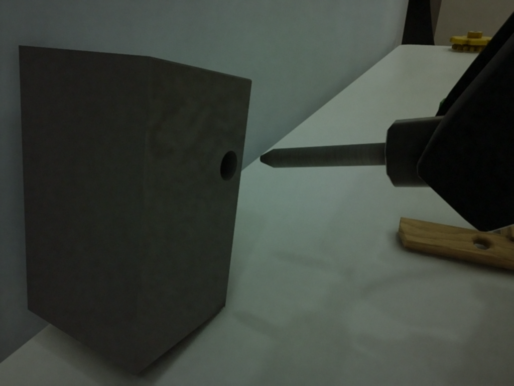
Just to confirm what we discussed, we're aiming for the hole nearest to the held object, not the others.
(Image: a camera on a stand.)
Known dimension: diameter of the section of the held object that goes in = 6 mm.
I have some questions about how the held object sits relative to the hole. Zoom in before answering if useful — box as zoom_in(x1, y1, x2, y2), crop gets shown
zoom_in(170, 70, 370, 270)
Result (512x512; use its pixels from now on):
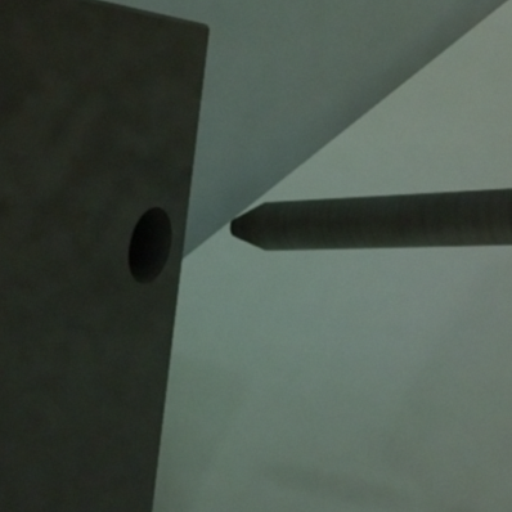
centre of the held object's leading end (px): (232, 228)
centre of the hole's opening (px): (150, 245)
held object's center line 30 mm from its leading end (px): (469, 218)
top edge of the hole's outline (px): (159, 207)
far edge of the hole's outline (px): (170, 249)
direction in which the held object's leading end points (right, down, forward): [-0.84, -0.02, 0.54]
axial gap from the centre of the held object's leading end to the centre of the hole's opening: 12.2 mm
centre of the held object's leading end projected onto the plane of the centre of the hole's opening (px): (150, 210)
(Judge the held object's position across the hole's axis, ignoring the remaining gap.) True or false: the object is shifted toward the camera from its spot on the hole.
True
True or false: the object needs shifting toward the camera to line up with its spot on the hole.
False
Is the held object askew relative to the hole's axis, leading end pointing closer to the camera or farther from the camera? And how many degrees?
farther, 6 degrees
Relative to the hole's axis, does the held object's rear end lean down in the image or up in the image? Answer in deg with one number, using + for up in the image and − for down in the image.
+12
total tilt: 14 degrees
